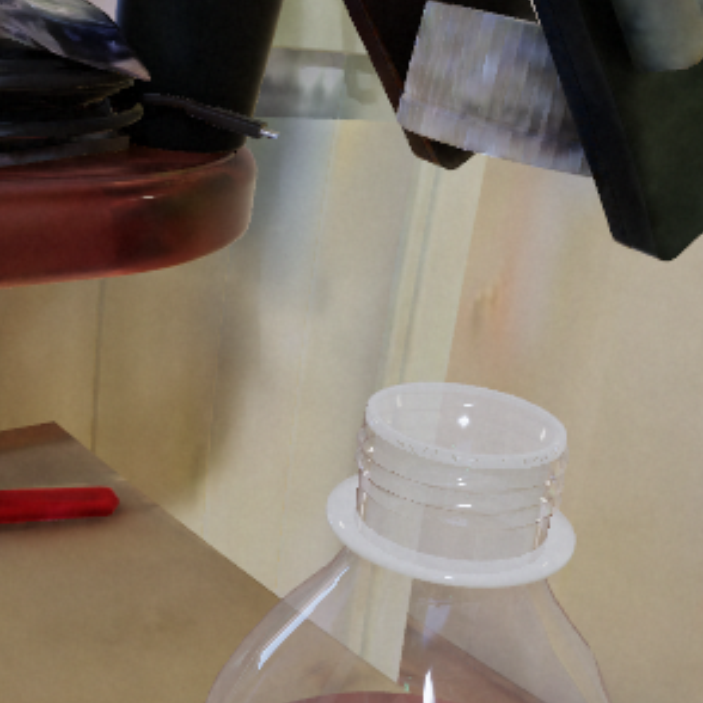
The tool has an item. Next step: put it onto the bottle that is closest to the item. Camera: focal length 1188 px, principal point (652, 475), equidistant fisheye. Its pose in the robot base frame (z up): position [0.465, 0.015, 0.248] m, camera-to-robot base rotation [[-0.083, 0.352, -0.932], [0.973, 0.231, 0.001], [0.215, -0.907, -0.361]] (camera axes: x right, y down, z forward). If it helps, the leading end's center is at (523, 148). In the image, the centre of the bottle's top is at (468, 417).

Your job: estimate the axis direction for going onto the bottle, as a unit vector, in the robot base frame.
[0.00, 0.00, -1.00]

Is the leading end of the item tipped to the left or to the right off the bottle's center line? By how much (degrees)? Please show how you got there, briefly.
Leading end at (523, 148)
10 mm back along its center line: (544, 65)
If it were straight, that would be at (540, 64)
The difference has a component of 4.0 px to the right
At about 8.73 px/mm, that's 4.0 / 8.73 = 0.5 mm
Its upper end leans asin(0.5 / 10) = 3° that way, so its leading end points to the left
So: 3° left

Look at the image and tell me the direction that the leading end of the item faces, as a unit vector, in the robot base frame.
[0.02, -0.04, -1.00]

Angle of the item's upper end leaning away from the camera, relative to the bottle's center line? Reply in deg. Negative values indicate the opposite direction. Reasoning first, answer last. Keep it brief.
If it were straight, the item would be seen about 83° from end-on
It's seen about 84° from end-on
Its upper end leans 84 - 83 = 1° further from the camera, so its leading end points nearer to the camera
So: 1

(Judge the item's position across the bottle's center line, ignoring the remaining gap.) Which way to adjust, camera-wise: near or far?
Near.

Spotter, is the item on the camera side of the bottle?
No

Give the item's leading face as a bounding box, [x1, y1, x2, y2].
[395, 117, 649, 184]

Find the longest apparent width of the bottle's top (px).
203

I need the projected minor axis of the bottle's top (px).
71

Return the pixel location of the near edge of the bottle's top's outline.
(461, 455)

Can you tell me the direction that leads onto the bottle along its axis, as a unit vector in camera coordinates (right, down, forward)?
[-0.22, 0.91, 0.36]

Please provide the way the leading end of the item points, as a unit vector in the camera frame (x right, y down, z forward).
[-0.26, 0.90, 0.34]

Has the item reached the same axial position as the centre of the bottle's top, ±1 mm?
No

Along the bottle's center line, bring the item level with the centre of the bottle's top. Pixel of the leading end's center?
(473, 413)
